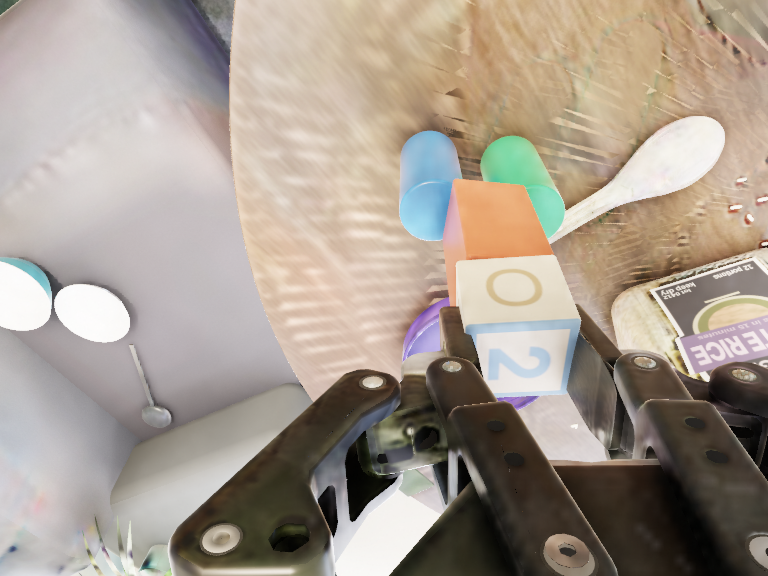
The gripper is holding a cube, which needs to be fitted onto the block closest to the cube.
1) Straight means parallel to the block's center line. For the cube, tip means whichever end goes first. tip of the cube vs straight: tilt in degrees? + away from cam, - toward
-3°
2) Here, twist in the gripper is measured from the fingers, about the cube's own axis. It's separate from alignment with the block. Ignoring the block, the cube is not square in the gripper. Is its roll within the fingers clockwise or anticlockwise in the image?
Anticlockwise
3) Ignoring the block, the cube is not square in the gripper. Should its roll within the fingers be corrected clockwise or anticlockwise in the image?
Clockwise
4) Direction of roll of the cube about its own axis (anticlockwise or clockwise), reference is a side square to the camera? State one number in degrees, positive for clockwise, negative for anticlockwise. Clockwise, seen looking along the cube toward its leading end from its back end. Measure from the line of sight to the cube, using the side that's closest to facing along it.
13
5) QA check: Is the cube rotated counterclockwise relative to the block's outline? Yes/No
Yes
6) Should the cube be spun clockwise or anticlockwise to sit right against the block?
clockwise
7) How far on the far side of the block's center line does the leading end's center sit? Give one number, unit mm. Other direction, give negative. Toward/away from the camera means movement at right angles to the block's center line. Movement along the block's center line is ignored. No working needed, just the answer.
-2.9
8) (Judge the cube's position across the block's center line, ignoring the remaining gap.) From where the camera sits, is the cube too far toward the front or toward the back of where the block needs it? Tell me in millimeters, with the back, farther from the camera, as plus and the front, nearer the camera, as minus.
-2.9 mm
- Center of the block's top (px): (503,296)
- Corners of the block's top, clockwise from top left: (467,254), (560,263), (535,334), (451,326)
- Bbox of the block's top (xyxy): [451, 254, 560, 334]
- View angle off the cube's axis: 41°
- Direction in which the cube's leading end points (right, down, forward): [0.02, -0.62, 0.78]
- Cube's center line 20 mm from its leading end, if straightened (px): (513,334)
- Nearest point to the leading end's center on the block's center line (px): (504,301)
